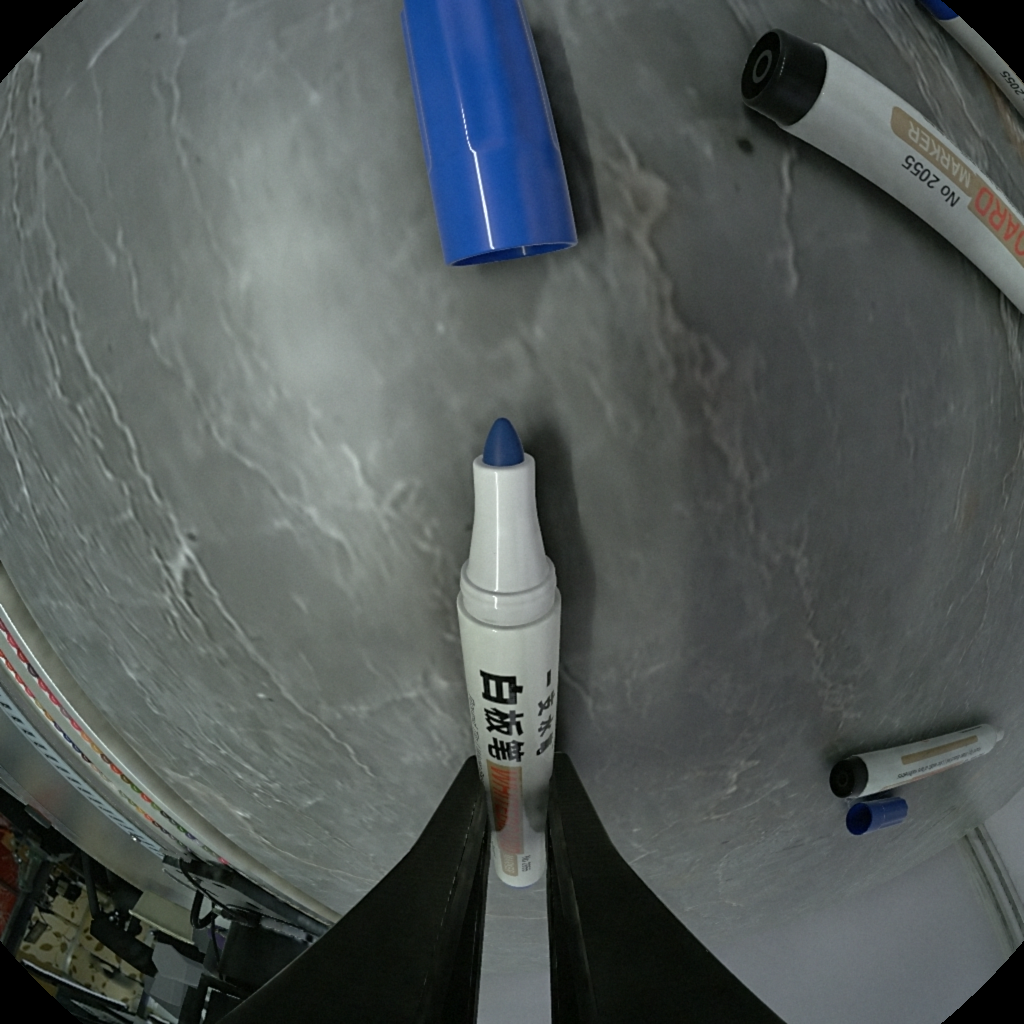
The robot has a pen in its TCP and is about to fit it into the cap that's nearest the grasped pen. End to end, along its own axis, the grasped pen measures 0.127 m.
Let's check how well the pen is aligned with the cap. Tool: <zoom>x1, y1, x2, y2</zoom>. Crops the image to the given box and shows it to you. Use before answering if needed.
<zoom>210, 180, 780, 750</zoom>
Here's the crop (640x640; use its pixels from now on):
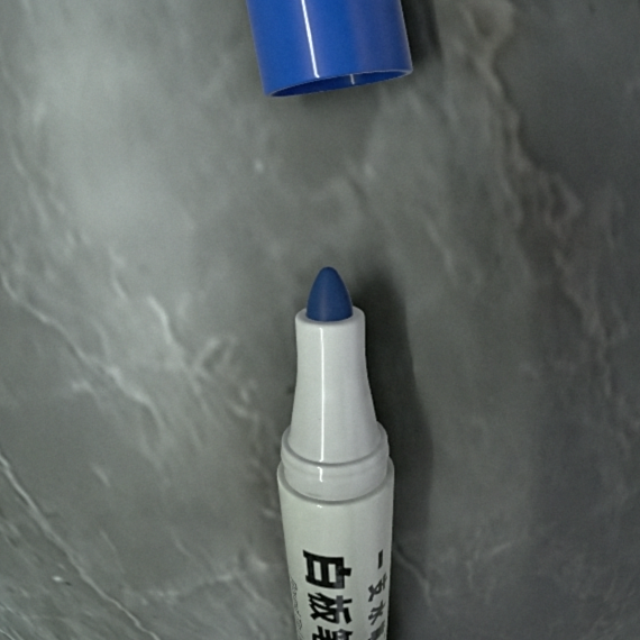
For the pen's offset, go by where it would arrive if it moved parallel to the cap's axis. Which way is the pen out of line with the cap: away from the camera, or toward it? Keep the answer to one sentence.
It is out of line toward the camera.
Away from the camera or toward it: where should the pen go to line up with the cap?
Away from it
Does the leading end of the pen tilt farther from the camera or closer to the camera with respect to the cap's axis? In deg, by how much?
Farther, 0.6°
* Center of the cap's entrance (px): (338, 83)
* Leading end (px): (328, 266)
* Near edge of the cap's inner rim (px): (340, 76)
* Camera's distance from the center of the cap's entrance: 5.1 cm
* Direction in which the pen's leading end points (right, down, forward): [-0.03, -0.90, -0.44]
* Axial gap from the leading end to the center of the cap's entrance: 0.0173 m
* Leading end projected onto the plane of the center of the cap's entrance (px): (294, 89)
